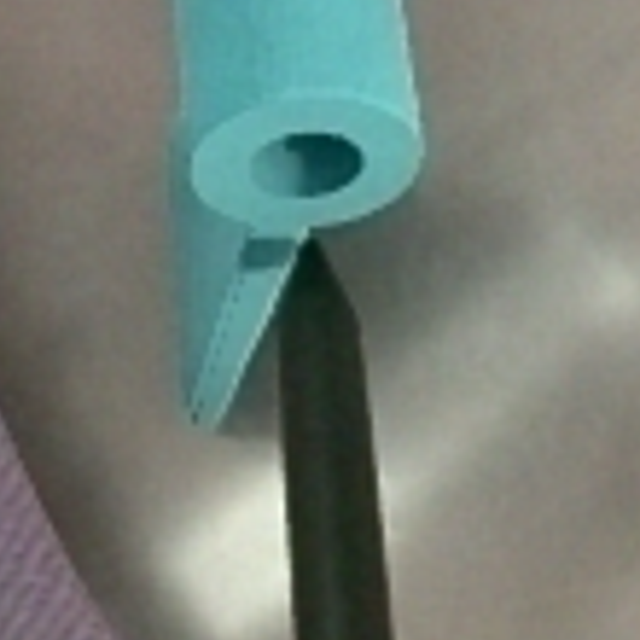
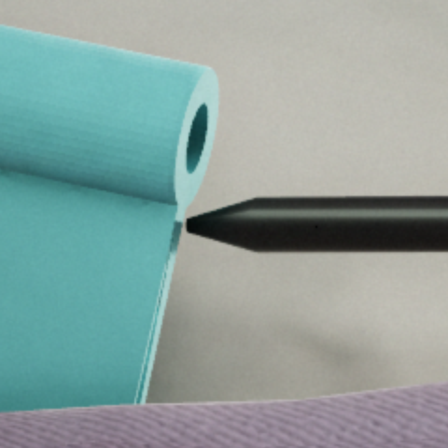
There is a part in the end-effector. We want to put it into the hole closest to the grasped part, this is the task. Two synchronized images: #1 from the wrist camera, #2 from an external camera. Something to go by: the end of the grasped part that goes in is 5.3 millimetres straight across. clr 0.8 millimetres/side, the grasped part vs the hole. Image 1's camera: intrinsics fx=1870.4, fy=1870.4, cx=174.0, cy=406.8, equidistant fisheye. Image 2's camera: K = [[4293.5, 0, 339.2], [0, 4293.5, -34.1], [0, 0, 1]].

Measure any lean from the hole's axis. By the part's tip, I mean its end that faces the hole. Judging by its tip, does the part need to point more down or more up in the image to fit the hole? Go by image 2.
up
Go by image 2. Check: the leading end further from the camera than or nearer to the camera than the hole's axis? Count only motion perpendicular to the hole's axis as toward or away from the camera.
Further
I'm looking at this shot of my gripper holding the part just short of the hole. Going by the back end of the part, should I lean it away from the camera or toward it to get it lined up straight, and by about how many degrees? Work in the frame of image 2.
Away from the camera, 4°
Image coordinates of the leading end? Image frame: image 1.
[310, 247]
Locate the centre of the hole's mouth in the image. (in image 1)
[305, 166]
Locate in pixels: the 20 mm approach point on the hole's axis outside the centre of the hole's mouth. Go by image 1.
[338, 478]
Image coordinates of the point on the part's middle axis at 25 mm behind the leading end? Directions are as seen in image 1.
[339, 583]
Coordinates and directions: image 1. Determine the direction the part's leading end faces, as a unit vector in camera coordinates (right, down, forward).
[-0.02, -0.78, 0.63]
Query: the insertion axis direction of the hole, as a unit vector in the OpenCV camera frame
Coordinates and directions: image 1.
[-0.05, -0.89, 0.45]
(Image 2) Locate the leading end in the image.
[187, 225]
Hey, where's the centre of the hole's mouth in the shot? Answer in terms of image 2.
[197, 138]
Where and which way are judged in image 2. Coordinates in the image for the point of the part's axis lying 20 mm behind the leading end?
[390, 224]
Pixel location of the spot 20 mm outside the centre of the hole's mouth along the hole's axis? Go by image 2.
[399, 180]
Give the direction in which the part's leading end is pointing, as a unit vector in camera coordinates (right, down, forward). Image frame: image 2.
[-0.96, 0.02, 0.27]
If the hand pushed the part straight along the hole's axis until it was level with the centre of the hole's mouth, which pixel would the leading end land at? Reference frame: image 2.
[184, 224]
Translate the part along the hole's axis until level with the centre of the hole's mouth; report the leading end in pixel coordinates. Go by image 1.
[309, 242]
